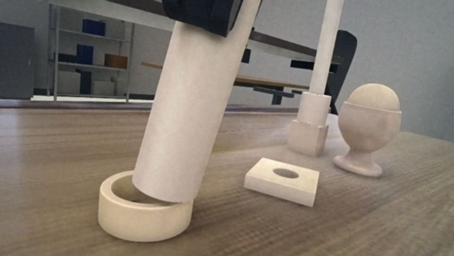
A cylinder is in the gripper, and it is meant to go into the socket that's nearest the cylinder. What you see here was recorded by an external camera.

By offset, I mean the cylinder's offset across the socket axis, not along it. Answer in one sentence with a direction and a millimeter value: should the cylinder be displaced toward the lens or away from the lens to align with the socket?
It should be displaced 4.1 mm away from the lens.
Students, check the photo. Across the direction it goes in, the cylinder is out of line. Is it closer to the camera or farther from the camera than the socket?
Closer
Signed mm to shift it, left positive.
7.0 mm
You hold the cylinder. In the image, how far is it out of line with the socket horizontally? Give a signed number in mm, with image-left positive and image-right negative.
-7.0 mm
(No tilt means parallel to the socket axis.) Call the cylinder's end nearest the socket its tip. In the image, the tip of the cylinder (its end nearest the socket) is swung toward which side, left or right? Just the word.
left
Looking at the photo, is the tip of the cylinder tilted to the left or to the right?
To the left.
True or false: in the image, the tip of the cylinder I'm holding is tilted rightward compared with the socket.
False
